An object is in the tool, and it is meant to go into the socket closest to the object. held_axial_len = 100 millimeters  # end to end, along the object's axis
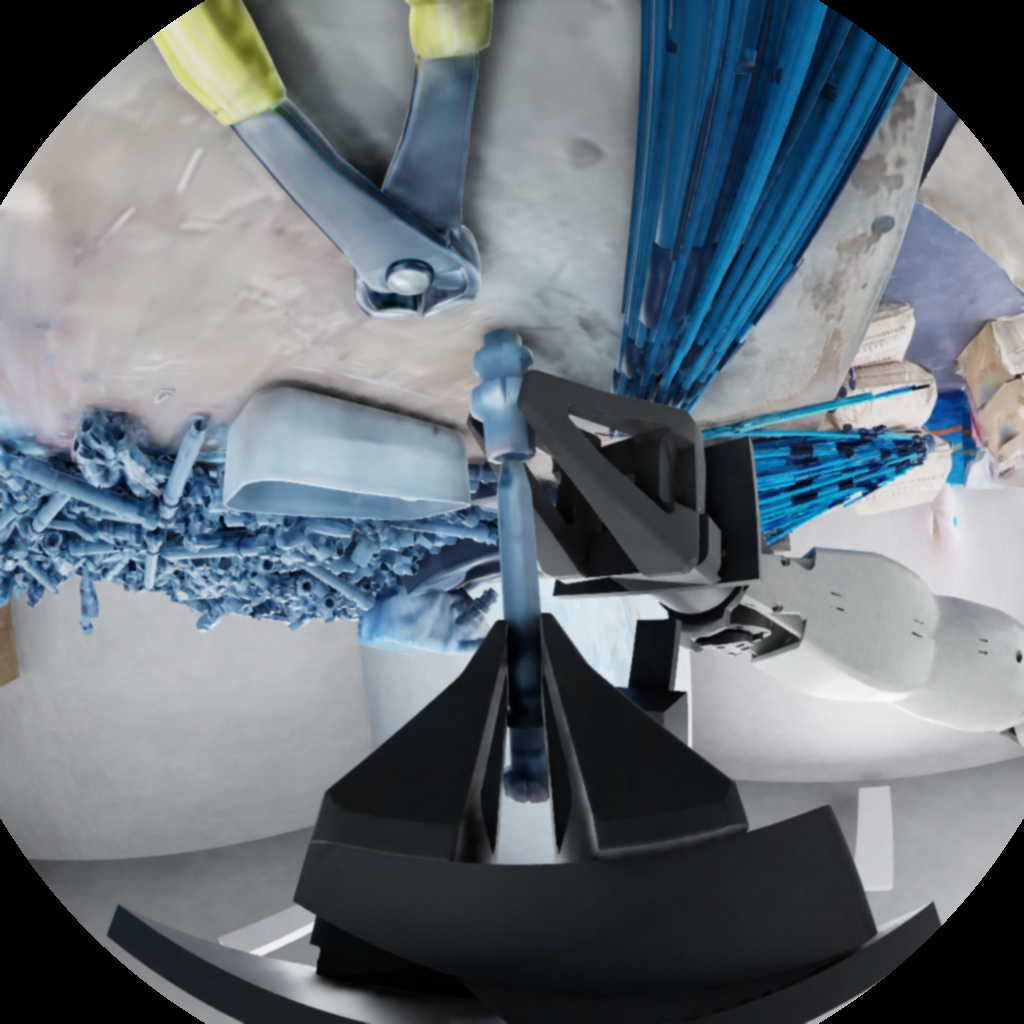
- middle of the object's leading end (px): (511, 463)
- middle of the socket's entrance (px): (511, 457)
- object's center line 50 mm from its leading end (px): (523, 633)
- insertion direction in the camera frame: [-0.09, -0.98, 0.15]
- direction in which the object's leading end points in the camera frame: [-0.07, -0.97, 0.21]
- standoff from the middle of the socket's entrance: 2.2 mm
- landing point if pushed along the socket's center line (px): (511, 457)
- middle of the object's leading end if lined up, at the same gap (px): (512, 464)
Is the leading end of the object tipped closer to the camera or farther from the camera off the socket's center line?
farther
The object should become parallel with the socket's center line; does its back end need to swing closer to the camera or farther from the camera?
farther
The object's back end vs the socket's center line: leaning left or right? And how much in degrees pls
left, 1 deg
